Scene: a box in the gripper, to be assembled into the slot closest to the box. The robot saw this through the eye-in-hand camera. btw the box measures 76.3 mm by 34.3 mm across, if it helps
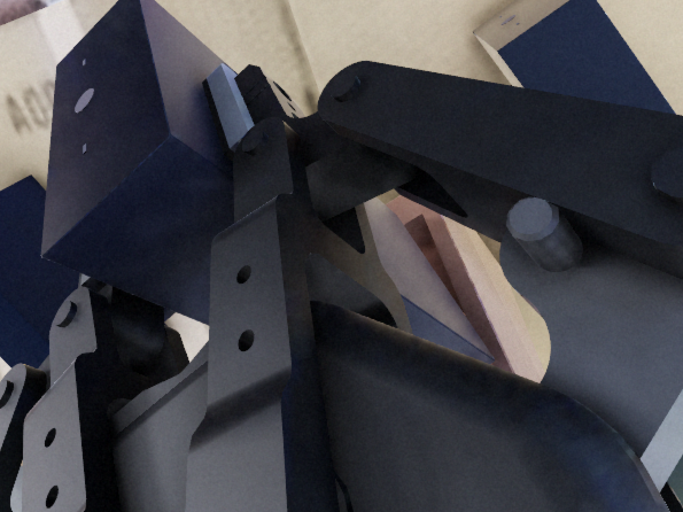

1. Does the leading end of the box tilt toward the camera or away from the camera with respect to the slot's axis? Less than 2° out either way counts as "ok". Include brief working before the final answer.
Leading end at [406, 302]
50 mm back along its center line: [341, 257]
If it were straight, that would be at [333, 246]
The difference has a component of 12.3 px toward the camera
At about 1.9 px/mm, that's 12.3 / 1.9 = 6.5 mm
Its back end leans asin(6.5 / 50) = 7° that way, so its leading end points away from the camera
So: away
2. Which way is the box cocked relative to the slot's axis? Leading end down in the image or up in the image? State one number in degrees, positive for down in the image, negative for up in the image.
-2
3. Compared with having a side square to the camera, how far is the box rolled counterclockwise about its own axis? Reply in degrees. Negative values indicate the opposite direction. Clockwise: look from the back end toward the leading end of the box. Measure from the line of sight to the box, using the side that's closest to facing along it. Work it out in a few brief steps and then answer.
Across its leading end, its midline runs from [374, 325] to [439, 277]
Square to the camera, that would run from [384, 337] to [428, 267]
So it's rolled about 23° clockwise
So: -23
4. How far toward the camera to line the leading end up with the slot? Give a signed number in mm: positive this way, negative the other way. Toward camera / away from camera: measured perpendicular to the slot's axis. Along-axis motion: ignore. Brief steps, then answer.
Leading end at [406, 302], slot at [411, 305]
Gap along the axis ≈ 6.7 mm
Pushed straight in, it lands at [414, 308]
Its miss has a component of 4.5 px toward the camera
Scale that way ≈ 1.98 px/mm
Offset = 4.5 / 1.98 = 2.3 mm
So: -2.3
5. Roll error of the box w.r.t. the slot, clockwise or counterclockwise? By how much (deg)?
counterclockwise, 9°
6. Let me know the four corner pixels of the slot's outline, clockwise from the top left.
[355, 254], [422, 213], [492, 378], [398, 420]
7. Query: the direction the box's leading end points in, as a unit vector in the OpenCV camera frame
[0.61, 0.49, 0.62]
